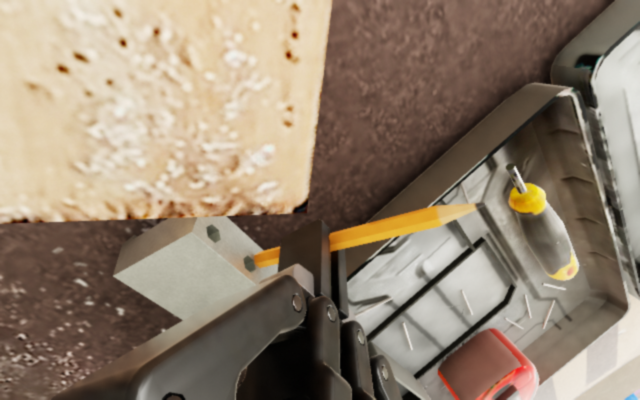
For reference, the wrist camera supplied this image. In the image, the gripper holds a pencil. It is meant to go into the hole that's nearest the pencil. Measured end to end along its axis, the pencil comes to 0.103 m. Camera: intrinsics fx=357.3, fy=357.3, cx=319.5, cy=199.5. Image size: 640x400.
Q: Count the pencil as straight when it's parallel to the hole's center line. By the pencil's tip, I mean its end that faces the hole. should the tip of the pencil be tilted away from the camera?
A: no

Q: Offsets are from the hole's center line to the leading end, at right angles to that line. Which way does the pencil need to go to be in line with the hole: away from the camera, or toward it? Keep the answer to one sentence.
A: It needs to go toward the camera.

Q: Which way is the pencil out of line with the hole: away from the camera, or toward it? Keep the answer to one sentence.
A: It is out of line away from the camera.

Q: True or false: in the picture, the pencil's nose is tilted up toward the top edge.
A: True

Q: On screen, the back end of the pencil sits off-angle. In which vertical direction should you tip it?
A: Up
